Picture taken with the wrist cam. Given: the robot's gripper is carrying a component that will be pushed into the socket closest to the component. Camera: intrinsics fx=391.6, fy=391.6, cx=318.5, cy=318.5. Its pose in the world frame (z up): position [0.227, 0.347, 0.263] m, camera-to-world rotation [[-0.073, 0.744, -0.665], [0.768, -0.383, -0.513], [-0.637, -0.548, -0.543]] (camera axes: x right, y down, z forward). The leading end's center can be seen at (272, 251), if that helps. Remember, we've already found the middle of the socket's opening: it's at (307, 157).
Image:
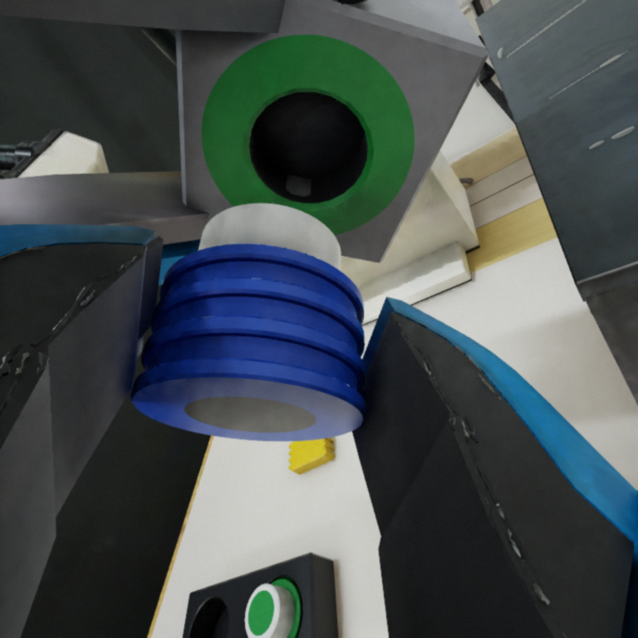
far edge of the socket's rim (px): (302, 208)
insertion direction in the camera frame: [0.00, -0.80, 0.60]
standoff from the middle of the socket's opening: 34.1 mm
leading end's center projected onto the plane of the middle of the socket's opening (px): (281, 168)
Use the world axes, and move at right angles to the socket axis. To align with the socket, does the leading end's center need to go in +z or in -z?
-z
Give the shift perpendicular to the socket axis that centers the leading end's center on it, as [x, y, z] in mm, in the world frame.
[-0.2, 8.1, -2.2]
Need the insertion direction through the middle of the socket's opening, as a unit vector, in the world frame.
[-0.99, 0.00, 0.11]
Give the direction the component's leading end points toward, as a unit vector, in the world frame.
[-0.98, 0.12, 0.19]
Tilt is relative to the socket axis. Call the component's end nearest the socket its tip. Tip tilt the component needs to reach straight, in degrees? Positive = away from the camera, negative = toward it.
+7.9°
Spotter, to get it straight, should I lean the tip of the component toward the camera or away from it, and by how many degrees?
Away from the camera, 7.9°
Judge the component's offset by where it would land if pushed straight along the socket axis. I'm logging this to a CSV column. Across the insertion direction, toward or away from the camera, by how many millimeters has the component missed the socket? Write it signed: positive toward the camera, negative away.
-4.3
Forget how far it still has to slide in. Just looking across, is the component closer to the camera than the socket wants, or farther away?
farther away
